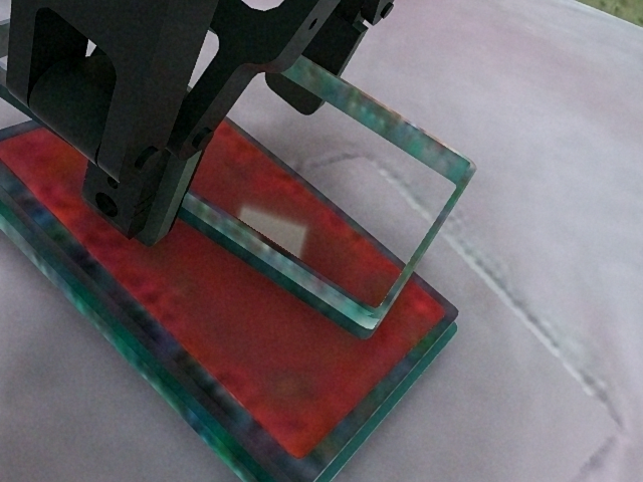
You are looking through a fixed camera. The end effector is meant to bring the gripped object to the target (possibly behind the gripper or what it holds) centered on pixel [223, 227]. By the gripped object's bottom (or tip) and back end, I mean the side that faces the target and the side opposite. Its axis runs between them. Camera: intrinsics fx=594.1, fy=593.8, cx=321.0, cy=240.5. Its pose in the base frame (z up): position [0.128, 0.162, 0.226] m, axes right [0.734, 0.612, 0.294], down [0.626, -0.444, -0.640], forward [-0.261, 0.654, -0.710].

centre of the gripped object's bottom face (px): [237, 132]
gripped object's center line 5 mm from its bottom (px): [241, 118]
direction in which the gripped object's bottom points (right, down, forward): [-0.30, 0.63, 0.72]
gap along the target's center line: 8.8 mm
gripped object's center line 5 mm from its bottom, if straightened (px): [241, 118]
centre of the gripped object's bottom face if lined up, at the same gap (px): [229, 205]
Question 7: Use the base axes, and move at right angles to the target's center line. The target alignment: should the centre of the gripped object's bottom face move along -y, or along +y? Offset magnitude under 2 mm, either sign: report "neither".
-y
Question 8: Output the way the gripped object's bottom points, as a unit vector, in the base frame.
[-0.01, 0.01, -1.00]
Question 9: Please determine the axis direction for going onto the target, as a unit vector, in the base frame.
[0.00, 0.00, -1.00]
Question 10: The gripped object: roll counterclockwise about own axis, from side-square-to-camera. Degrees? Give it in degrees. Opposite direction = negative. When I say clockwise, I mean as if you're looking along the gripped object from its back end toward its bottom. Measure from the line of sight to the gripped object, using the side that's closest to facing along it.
-26
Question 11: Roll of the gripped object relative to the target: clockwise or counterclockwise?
counterclockwise
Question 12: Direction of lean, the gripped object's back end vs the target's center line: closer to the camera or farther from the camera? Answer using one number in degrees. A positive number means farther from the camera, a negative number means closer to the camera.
-1
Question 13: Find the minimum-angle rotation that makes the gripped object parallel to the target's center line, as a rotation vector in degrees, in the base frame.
[0, -1, 0]
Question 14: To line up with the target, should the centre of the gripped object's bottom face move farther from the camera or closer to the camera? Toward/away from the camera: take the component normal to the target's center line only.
closer
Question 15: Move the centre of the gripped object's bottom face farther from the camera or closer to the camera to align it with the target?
closer
